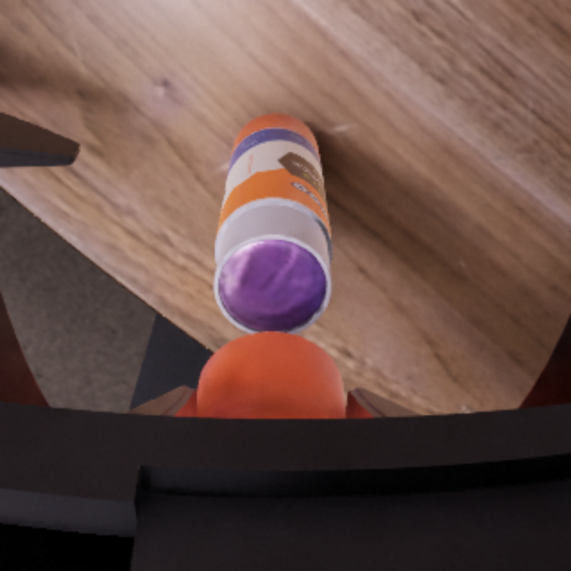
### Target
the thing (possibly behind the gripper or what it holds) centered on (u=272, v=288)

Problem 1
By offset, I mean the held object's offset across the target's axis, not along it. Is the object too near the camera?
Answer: No

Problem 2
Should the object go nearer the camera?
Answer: Yes
